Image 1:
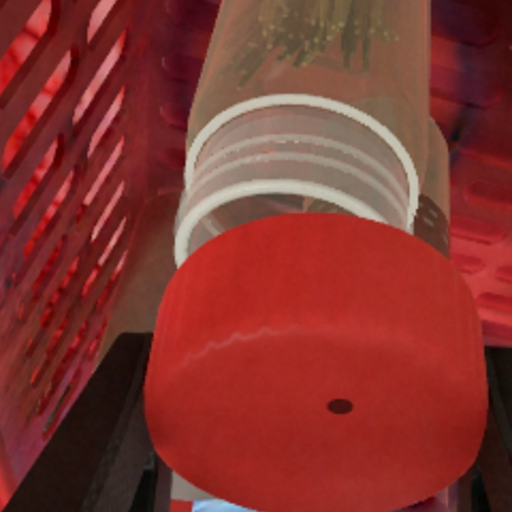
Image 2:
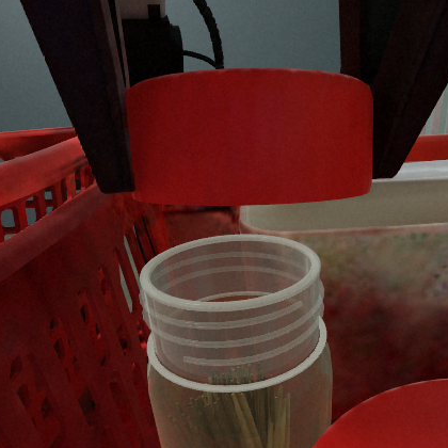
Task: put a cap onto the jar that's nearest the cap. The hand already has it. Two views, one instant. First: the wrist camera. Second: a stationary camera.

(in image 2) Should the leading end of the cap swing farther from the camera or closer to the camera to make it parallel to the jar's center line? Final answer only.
farther

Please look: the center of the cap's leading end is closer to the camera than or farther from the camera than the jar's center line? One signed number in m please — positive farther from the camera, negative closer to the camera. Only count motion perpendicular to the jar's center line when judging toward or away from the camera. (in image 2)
0.0027

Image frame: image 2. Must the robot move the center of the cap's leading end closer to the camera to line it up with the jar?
yes

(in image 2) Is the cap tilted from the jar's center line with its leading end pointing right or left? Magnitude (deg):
left, 1.9 deg
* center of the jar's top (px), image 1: [289, 273]
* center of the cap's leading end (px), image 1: [318, 339]
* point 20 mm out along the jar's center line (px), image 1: [272, 389]
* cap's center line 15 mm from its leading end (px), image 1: [314, 430]
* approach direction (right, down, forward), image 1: [0.10, -0.85, 0.52]
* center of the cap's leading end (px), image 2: [252, 191]
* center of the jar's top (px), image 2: [230, 262]
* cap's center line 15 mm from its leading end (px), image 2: [249, 103]
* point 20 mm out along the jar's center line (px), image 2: [220, 154]
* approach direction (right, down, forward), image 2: [0.05, 0.89, 0.44]
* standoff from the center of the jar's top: 0.0127 m
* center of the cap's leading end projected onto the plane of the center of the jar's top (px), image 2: [256, 255]
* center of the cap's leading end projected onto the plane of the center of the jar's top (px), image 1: [326, 267]
